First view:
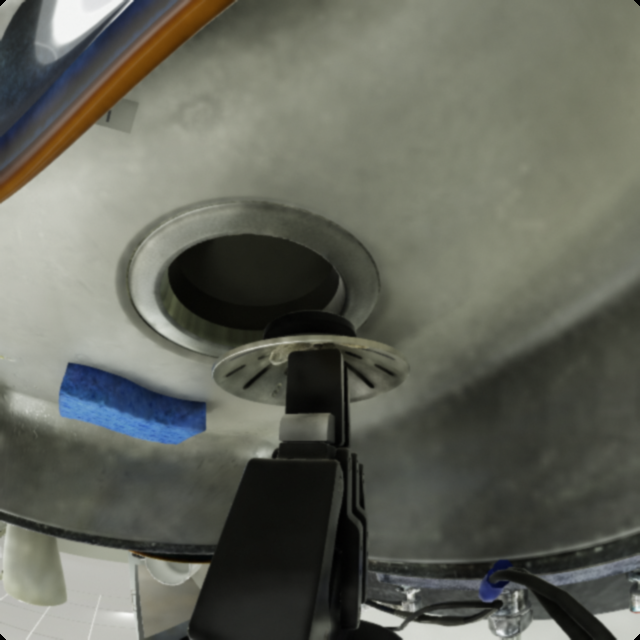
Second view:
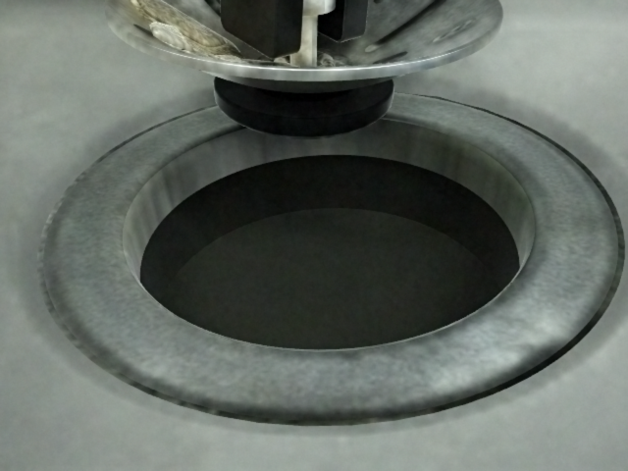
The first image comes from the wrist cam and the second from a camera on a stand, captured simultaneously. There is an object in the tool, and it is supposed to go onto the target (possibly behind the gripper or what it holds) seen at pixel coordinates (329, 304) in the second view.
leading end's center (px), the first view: [309, 329]
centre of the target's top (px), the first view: [254, 258]
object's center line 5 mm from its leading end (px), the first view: [309, 339]
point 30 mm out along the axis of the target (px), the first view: [252, 306]
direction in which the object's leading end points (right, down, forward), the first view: [-0.04, -0.87, 0.50]
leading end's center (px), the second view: [303, 105]
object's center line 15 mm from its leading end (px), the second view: [304, 44]
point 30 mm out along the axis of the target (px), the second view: [325, 200]
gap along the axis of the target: 40.0 mm
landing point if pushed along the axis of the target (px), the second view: [311, 240]
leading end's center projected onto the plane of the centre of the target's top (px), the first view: [304, 264]

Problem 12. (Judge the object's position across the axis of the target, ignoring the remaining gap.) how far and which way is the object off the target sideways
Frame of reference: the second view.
4.0 mm left

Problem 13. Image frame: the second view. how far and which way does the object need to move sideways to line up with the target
4.0 mm right

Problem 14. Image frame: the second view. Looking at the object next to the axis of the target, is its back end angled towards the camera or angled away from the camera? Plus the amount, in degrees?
1.3° towards

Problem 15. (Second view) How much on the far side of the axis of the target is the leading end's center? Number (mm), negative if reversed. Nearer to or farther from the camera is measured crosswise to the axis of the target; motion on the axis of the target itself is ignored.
26.4

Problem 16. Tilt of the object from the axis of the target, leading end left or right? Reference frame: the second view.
left

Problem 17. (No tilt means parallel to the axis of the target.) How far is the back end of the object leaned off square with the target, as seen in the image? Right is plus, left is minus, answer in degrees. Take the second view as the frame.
3.6°
